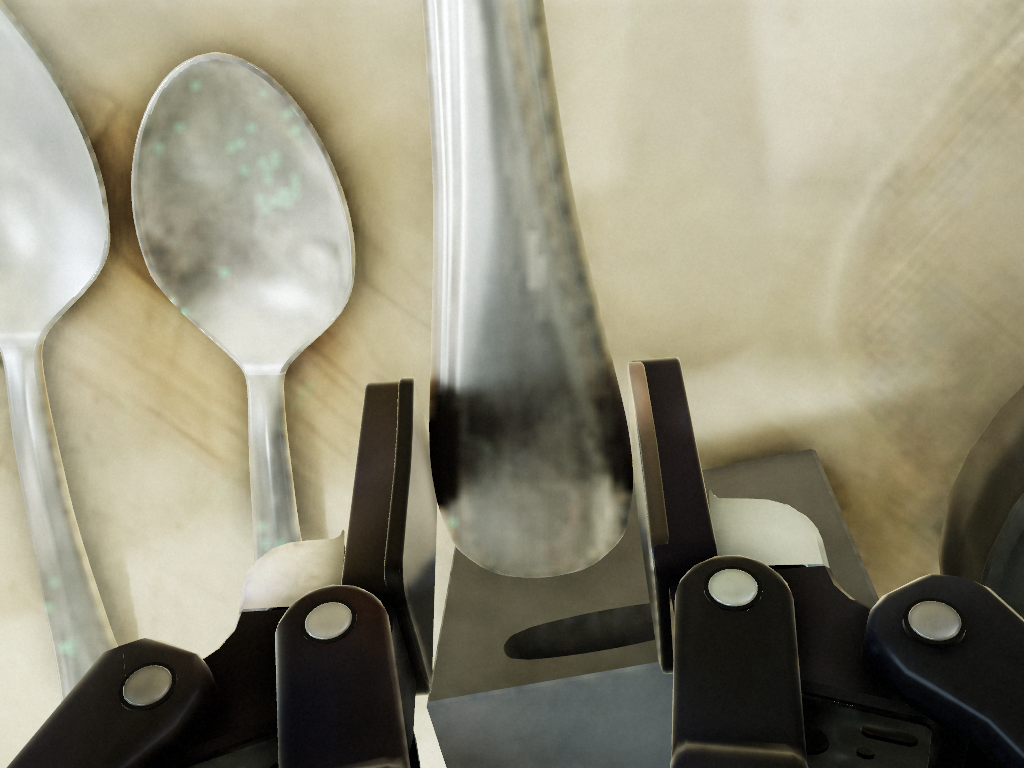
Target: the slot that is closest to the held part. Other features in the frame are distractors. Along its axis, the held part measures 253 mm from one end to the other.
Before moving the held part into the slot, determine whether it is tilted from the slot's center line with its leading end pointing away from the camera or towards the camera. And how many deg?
away, 5 degrees
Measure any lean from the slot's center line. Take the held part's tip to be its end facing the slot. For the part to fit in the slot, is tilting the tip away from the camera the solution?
No
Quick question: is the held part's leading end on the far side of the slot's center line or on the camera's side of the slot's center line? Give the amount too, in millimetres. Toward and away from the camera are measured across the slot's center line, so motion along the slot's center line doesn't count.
camera's side, 1.3 mm
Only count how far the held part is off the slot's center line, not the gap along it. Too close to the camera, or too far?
Too close.
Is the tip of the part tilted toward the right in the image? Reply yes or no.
no
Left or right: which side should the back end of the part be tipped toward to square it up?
Left
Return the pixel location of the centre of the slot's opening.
[605, 629]
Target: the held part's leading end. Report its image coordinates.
[542, 574]
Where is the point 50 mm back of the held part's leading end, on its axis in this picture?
[509, 249]
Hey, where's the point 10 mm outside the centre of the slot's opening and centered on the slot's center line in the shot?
[591, 572]
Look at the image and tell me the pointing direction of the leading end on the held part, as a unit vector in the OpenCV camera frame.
[0.09, 0.89, 0.44]
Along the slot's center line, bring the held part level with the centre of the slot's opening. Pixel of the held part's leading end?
[561, 645]
